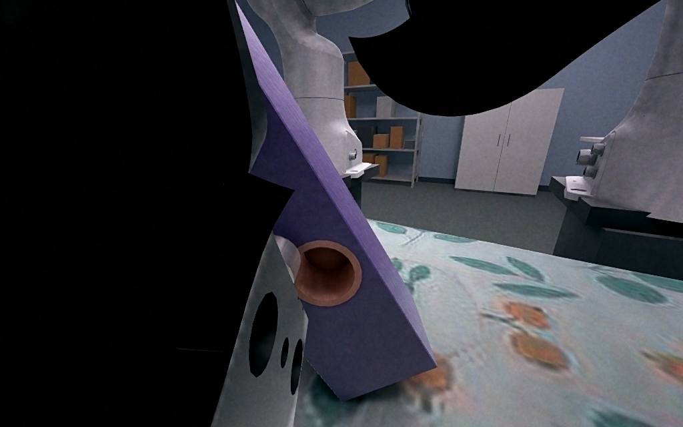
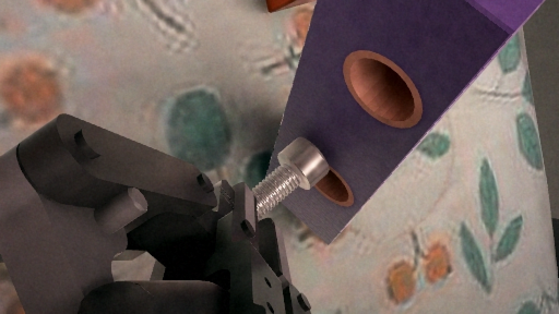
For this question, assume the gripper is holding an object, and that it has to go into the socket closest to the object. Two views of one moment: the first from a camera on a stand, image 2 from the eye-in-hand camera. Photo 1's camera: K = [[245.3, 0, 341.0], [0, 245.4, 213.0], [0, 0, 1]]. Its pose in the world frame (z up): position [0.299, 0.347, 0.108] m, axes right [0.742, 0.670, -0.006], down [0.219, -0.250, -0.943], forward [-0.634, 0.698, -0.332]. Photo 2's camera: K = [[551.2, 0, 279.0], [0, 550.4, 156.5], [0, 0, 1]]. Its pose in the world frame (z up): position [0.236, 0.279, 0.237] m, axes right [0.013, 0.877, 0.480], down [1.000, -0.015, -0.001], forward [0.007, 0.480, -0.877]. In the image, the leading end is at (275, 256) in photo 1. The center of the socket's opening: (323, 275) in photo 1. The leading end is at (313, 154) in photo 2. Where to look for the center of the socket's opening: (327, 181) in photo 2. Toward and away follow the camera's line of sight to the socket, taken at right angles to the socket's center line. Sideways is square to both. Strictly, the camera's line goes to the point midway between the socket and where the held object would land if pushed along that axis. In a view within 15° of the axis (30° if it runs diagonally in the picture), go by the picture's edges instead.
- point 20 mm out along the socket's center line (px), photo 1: (314, 319)
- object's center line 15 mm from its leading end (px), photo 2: (283, 180)
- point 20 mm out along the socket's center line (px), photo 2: (292, 218)
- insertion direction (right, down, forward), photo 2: [0.67, -0.65, 0.37]
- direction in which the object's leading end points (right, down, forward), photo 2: [0.74, -0.62, 0.27]
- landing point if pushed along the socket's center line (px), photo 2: (316, 151)
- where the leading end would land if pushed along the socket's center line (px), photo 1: (276, 253)

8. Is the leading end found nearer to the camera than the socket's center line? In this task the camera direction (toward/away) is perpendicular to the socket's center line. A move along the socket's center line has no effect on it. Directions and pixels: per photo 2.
yes

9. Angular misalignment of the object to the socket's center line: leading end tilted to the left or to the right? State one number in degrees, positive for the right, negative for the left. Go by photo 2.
4.2

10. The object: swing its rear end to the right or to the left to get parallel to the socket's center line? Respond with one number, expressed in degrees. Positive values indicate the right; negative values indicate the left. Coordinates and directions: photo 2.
4.2

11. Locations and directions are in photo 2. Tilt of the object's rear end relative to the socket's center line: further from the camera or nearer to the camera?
further

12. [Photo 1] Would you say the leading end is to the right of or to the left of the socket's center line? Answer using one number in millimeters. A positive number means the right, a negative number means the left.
-16.7
